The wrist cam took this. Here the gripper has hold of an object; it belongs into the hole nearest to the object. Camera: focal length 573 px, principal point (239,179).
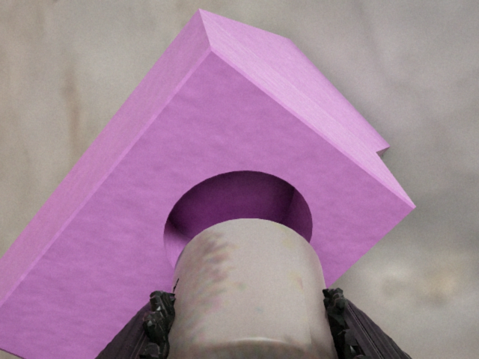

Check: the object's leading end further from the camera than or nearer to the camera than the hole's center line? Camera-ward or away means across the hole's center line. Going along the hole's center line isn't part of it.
Nearer
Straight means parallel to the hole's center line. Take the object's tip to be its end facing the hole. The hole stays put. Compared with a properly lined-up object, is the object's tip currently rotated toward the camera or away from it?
The tip is rotated 2° away from the camera.
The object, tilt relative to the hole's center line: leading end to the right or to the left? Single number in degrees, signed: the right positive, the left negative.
7
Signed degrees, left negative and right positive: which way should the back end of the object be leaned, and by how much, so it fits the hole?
+7°
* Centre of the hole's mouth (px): (239,235)
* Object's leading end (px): (247,277)
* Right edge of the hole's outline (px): (312,218)
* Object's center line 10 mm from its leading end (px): (248,315)
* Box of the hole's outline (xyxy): [163, 170, 312, 292]
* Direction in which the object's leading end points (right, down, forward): [-0.01, -0.50, 0.87]
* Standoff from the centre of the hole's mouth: 15.8 mm
